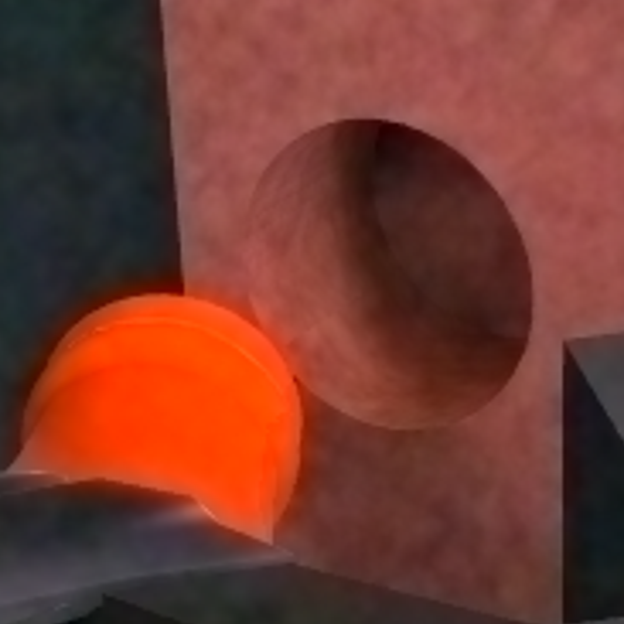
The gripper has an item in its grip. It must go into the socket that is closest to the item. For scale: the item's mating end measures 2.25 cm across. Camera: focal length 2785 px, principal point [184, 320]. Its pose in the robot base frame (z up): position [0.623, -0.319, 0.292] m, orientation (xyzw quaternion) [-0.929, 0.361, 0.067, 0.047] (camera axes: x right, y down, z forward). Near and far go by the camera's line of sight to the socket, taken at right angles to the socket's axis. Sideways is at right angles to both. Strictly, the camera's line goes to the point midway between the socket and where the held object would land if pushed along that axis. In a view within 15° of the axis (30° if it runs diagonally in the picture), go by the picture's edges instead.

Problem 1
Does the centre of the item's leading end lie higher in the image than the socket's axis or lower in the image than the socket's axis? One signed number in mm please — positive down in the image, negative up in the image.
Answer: -0.7
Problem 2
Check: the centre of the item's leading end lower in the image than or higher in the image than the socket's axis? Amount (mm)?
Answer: 0.7 mm higher
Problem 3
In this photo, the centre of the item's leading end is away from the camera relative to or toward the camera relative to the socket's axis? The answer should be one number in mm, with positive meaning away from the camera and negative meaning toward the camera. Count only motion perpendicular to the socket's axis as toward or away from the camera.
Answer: -1.6
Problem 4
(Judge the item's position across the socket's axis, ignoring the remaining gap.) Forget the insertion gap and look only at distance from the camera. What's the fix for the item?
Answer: Move it away from the camera.
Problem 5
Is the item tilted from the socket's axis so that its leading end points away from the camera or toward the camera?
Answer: Away
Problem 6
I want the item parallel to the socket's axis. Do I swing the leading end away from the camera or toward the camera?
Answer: Toward
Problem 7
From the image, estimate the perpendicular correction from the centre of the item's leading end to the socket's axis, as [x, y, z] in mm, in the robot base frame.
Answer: [-1.5, -0.3, -0.9]
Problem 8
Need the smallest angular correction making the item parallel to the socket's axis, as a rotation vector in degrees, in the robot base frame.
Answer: [-18, -10, -11]
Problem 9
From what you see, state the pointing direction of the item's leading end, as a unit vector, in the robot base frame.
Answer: [0.34, 0.36, -0.87]
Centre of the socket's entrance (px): [383, 276]
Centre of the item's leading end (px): [172, 407]
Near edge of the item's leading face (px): [267, 332]
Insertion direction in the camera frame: [0.52, -0.32, 0.80]
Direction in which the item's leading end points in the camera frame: [0.15, -0.46, 0.88]
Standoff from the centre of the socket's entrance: 36.7 mm
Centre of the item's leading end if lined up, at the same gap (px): [163, 424]
